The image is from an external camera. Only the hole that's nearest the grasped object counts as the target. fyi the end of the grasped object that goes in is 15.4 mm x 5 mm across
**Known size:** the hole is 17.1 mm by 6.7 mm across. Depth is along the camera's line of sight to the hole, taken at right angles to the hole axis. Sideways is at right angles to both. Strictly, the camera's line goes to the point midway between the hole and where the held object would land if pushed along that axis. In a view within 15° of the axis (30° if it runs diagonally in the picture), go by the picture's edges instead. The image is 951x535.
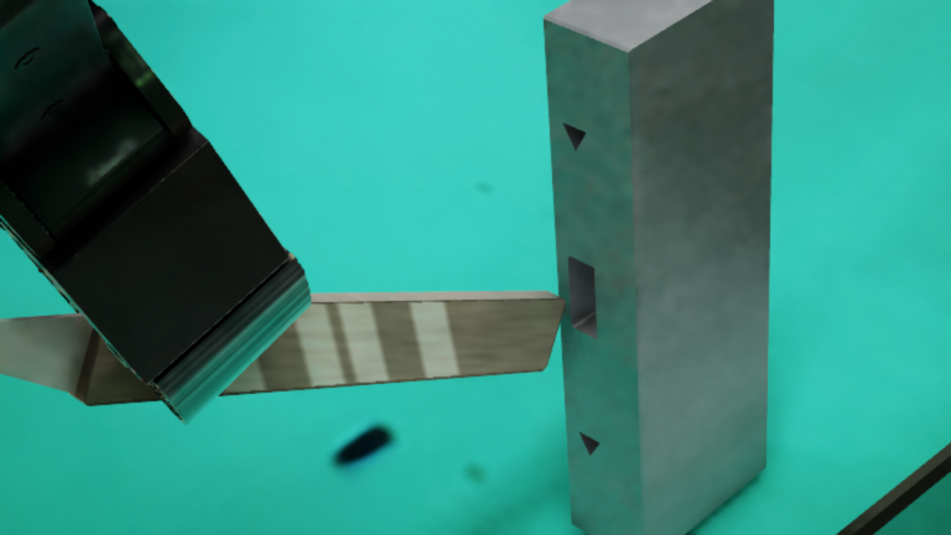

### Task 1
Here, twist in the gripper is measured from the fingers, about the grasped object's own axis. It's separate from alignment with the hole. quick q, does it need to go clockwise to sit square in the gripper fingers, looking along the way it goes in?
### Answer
yes
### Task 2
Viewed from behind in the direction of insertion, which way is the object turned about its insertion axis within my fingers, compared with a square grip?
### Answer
Anticlockwise
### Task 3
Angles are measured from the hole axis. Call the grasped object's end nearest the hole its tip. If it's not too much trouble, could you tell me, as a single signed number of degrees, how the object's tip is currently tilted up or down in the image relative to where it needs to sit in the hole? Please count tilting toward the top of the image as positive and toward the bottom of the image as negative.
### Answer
-20°
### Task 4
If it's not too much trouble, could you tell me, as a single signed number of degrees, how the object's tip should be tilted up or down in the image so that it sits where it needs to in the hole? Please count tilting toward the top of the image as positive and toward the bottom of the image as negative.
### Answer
+20°
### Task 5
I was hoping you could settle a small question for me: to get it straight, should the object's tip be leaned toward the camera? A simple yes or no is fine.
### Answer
Yes
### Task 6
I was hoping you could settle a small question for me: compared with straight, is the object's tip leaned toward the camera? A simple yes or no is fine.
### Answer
No
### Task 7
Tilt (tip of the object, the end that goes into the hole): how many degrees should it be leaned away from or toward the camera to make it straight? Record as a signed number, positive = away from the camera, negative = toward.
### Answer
-20°
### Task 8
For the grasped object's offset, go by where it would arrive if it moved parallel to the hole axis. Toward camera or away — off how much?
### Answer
8.1 mm away from the camera.
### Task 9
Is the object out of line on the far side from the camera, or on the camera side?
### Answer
On the far side from the camera, 8.1 mm.
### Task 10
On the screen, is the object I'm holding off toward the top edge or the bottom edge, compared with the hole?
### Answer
bottom
